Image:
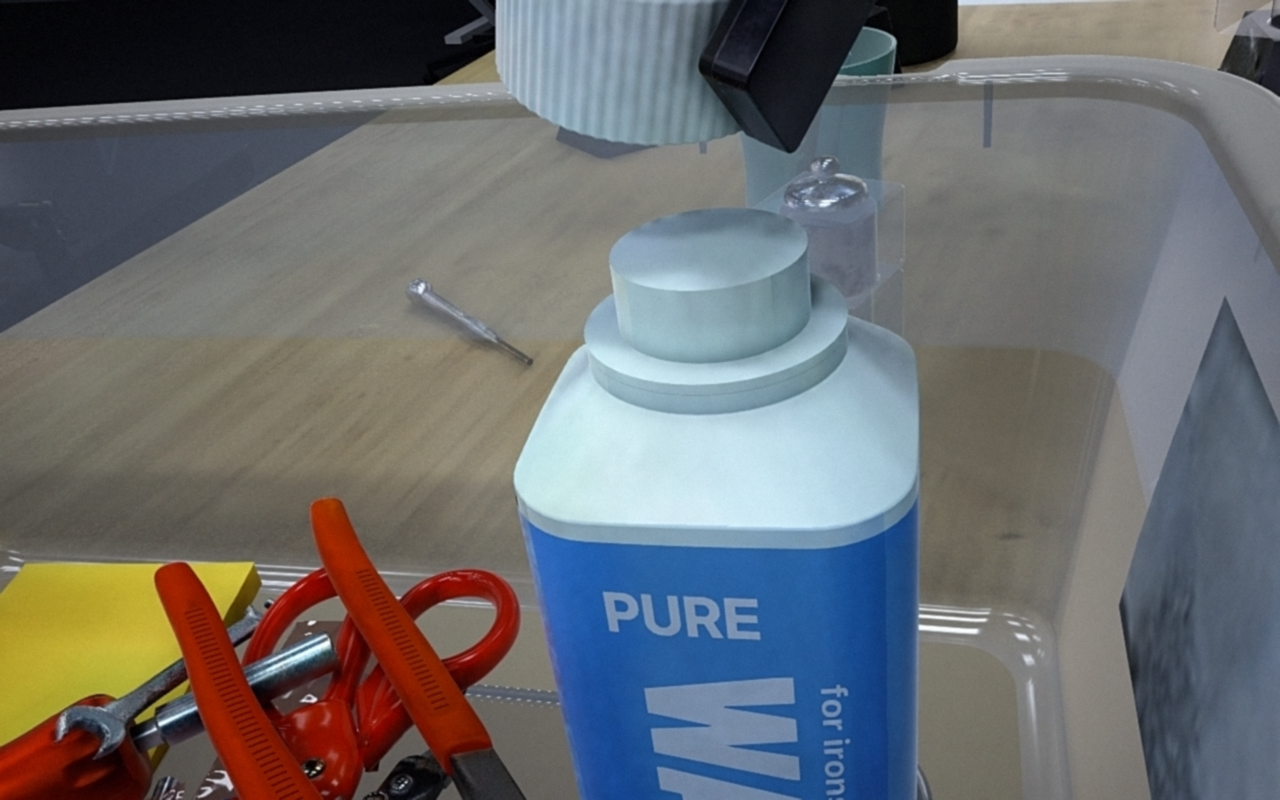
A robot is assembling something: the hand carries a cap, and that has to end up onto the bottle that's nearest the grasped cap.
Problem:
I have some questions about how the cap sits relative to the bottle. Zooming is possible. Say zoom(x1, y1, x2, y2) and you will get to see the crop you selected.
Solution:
zoom(410, 0, 910, 500)
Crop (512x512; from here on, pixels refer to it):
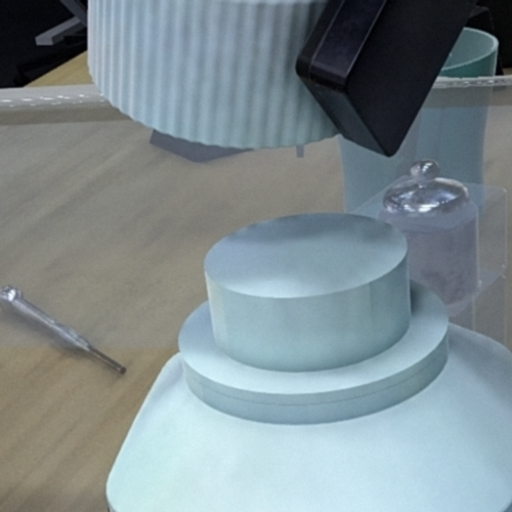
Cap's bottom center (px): (237, 69)
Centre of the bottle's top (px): (304, 252)
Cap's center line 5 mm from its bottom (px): (240, 35)
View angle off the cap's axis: 61 degrees
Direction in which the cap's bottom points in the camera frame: [-0.08, 0.71, 0.70]
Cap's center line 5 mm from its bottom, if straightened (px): (232, 31)
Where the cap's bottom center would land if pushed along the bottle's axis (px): (255, 223)
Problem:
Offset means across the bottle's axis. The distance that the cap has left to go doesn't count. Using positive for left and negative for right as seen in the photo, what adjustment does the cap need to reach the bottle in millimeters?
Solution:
-6.5 mm
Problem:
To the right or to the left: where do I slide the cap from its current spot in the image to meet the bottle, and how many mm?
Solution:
To the right, 6.5 mm
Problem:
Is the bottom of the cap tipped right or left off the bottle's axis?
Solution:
Left
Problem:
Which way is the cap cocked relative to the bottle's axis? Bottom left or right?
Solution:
Left
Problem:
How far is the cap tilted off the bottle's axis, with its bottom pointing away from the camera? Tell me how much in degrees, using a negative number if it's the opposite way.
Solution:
14
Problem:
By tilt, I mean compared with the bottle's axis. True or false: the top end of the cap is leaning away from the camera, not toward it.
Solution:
False
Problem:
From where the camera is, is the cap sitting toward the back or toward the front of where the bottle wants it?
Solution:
back
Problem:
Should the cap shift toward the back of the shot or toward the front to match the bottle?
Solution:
Toward the front
